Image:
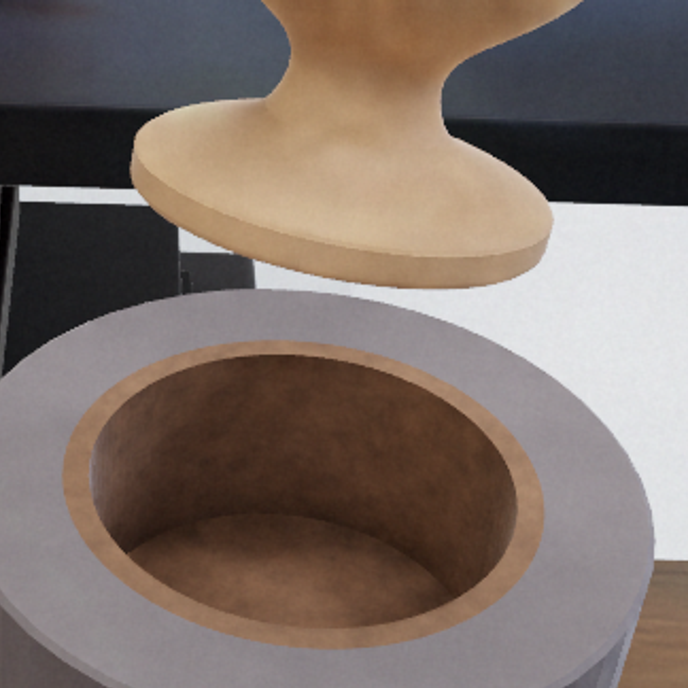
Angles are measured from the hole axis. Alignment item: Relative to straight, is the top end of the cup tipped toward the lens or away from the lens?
The top end is tipped 13° away from the lens.
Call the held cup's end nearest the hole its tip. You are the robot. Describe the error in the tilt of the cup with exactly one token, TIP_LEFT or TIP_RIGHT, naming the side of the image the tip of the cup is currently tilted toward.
TIP_LEFT
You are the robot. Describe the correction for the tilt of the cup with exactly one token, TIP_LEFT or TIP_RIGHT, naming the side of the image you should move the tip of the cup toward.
TIP_RIGHT
